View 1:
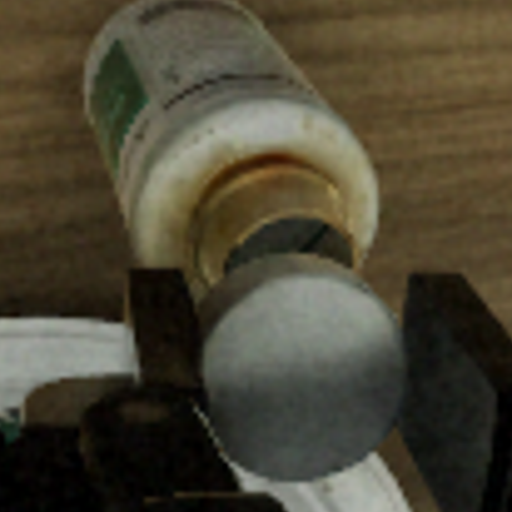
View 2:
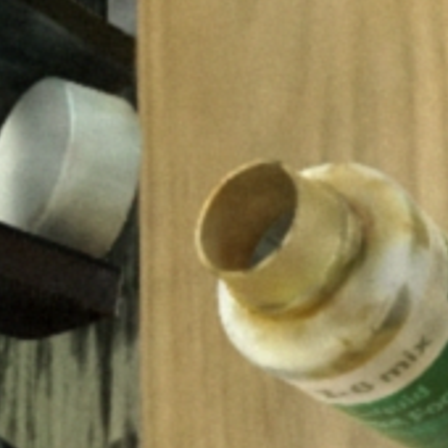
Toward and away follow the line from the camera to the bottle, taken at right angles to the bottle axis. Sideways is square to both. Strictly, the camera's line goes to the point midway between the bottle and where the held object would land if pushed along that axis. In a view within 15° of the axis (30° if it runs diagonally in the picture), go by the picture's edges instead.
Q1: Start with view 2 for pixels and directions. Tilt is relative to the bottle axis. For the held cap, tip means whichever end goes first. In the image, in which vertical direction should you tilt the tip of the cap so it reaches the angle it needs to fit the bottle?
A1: Down
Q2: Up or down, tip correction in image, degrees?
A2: Down 12.5°
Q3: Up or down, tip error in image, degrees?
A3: Up 12.5°
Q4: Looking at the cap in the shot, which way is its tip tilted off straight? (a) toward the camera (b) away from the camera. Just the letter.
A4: a
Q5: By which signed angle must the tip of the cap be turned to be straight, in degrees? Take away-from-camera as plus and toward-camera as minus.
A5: +8.8°
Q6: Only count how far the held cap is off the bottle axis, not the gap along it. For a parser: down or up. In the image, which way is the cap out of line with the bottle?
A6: down
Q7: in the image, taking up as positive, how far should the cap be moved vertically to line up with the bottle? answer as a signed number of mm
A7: +10.3 mm
